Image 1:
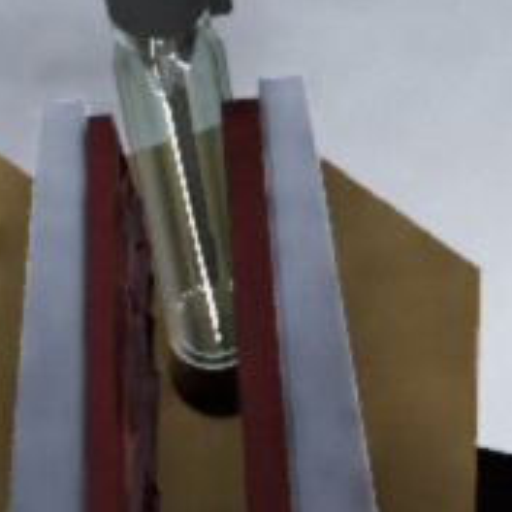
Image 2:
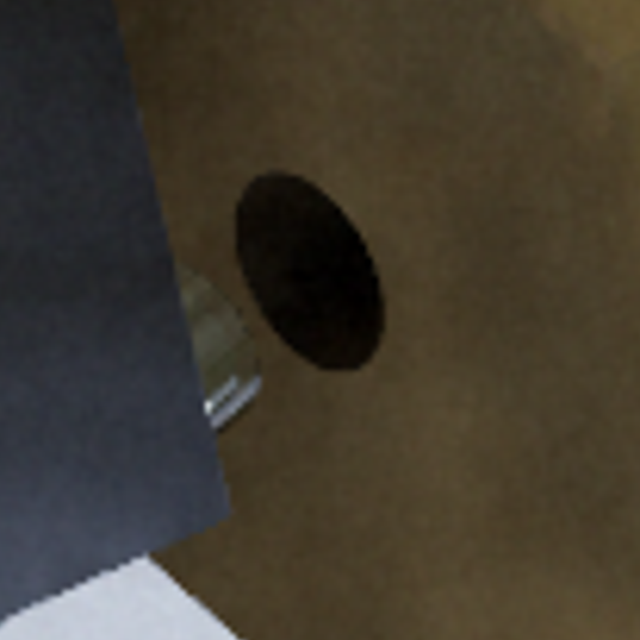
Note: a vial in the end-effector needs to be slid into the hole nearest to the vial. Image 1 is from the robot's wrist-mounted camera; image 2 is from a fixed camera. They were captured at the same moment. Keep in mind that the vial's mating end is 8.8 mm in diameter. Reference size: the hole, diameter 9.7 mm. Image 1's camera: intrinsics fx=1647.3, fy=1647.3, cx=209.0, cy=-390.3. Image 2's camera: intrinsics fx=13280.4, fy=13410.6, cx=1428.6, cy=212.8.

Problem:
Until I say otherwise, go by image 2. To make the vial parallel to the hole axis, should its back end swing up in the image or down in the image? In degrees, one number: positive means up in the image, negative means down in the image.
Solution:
10
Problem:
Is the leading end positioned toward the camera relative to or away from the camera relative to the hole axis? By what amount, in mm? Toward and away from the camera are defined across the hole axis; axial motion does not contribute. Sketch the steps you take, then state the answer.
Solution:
Image 2: leading end at (187, 332), hole at (309, 272)
Image 1: leading end at (216, 326), hole at (220, 363)
Let g be the gap along the axis, d the offset away from image 2's camera, and s the offset downward in image 2
s ≈ -0.2 mm
In image 2 it looks 6.1 mm out along the axis: 0.82 g + 0.57 d = 6.1
In image 1 it looks -0.6 mm across the axis (right is positive): 0.92 d - 0.38 s = -0.6
Solving: g = 7.9 mm, d = -0.7 mm
=> Toward, 0.7 mm
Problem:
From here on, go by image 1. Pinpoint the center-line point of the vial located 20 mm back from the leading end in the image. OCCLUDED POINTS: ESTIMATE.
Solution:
(190, 179)
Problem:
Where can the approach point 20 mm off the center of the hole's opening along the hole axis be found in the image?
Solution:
(229, 251)
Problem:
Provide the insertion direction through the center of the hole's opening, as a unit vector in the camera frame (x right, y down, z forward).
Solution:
[-0.03, 0.77, 0.64]
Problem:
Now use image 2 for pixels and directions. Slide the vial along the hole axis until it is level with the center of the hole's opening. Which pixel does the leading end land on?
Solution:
(315, 263)
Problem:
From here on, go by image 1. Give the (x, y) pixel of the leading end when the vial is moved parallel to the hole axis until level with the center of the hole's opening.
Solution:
(213, 368)
